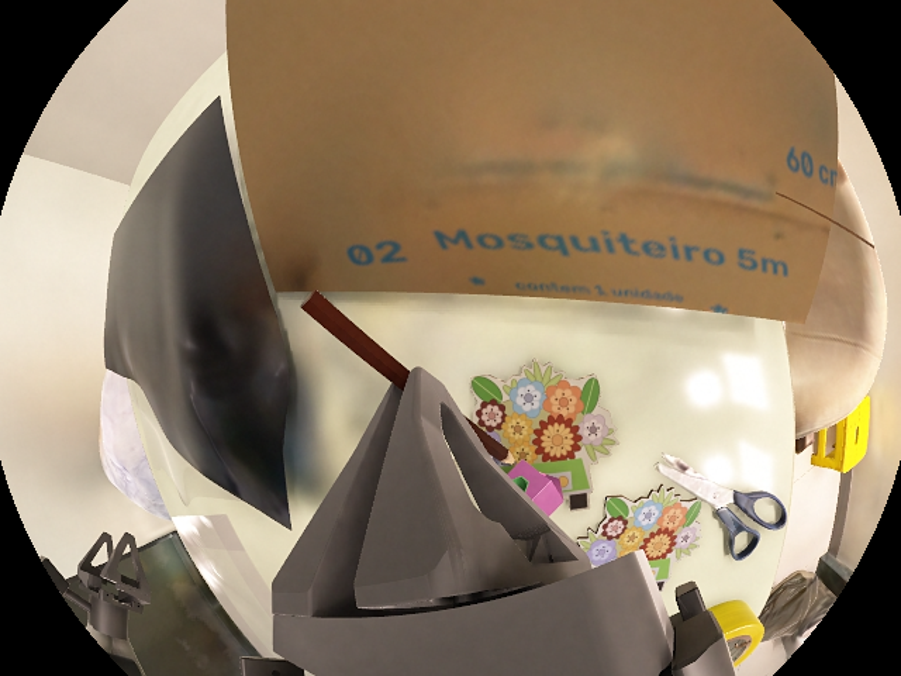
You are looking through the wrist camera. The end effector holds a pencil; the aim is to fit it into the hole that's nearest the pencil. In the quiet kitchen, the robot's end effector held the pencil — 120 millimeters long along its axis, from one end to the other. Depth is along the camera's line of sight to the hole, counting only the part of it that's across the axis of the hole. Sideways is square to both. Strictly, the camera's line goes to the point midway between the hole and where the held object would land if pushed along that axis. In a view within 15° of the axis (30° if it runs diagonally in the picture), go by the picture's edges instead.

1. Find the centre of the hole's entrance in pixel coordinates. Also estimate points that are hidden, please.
(517, 486)
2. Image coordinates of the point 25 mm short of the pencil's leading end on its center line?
(489, 445)
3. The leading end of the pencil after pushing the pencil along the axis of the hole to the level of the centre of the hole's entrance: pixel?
(530, 483)
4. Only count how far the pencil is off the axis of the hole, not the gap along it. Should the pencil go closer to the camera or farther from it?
Farther
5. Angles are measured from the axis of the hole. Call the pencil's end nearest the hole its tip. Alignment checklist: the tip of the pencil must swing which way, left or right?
left
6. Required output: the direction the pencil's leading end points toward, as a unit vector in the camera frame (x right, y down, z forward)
[0.60, 0.61, 0.52]
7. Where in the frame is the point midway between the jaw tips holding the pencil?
(417, 382)
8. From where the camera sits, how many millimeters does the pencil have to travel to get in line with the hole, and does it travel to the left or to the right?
6 mm, to the left
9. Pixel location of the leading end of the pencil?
(516, 464)
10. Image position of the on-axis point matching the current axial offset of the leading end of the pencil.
(502, 468)
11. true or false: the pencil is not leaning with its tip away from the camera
false
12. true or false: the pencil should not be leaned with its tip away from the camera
true
